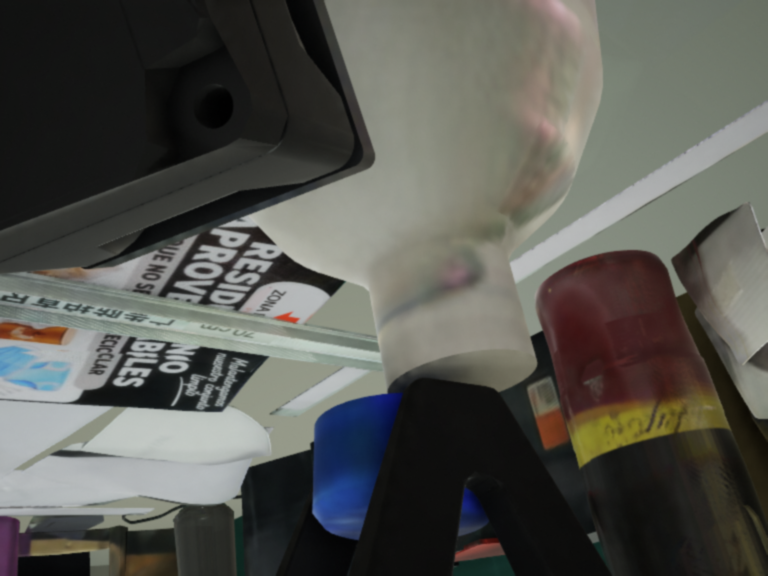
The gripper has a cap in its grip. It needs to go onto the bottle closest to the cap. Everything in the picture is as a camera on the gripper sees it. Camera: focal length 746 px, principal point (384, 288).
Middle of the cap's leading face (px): (402, 427)
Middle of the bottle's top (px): (462, 380)
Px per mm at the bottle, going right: 6.3
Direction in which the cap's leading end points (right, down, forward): [-0.03, -0.85, 0.52]
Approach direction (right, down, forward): [-0.17, -0.88, 0.44]
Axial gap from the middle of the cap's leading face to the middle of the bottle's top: 4 mm
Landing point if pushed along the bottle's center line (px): (397, 401)
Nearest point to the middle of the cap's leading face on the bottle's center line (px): (468, 407)
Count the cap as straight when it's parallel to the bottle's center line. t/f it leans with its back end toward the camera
true
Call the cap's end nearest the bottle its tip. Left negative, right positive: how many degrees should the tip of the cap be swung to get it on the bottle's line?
-8°
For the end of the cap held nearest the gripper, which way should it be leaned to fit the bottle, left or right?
right
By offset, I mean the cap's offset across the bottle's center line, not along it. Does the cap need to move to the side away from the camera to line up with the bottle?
No
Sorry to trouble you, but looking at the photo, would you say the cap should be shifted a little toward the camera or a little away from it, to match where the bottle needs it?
toward
